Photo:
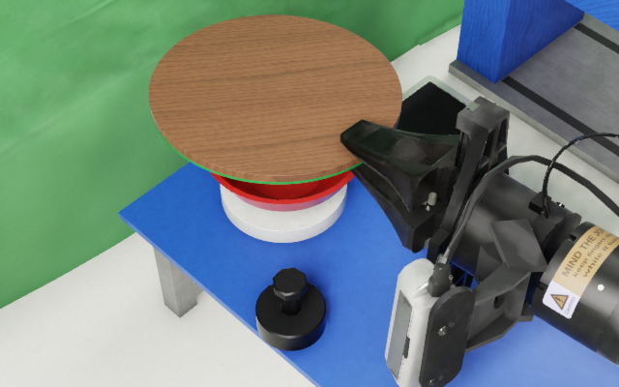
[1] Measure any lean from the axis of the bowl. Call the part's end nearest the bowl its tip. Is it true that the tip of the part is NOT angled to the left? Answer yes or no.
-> no

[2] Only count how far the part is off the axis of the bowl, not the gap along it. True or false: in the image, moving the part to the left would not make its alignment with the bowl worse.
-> False

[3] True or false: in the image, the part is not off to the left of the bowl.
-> False

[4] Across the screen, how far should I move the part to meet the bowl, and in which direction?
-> 4.4 mm to the right

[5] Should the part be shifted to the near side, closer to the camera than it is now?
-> Yes

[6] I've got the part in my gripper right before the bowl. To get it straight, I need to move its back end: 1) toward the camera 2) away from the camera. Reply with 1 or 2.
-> 1

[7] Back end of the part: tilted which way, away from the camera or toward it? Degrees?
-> Away from the camera, 5°

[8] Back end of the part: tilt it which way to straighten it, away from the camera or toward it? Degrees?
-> Toward the camera, 5°
